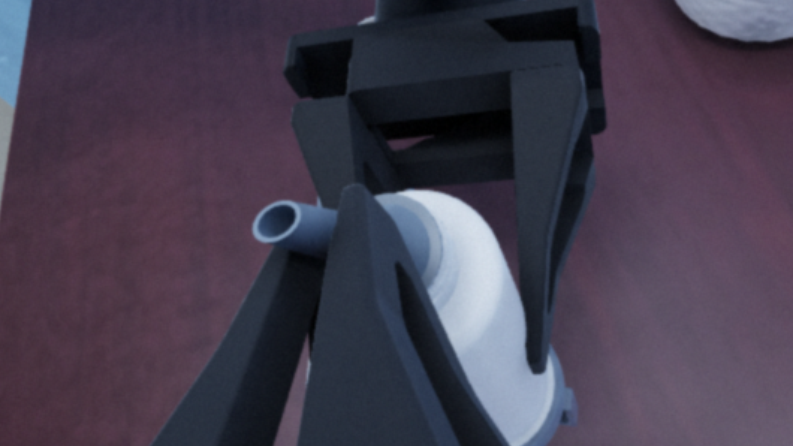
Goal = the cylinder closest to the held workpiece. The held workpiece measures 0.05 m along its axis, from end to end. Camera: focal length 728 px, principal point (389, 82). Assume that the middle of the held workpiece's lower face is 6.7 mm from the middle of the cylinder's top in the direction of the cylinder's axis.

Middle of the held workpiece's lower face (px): (389, 249)
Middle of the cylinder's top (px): (389, 248)
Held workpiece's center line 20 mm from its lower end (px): (350, 239)
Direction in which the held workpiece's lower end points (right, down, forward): [0.35, 0.29, 0.89]
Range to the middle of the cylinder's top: 16.0 cm
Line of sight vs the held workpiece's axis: 21 deg
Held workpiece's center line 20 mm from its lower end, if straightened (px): (360, 207)
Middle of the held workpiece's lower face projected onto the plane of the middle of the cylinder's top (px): (397, 261)

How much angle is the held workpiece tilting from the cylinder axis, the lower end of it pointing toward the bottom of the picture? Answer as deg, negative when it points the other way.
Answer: -16

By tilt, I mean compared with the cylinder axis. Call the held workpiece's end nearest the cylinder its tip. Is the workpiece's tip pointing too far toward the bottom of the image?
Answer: No

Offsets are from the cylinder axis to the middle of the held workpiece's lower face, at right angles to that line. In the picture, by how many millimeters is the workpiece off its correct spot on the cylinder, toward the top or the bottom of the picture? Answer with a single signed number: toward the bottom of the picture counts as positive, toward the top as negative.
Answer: +3.2 mm

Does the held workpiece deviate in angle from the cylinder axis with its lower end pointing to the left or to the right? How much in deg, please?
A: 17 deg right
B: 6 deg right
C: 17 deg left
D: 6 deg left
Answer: B
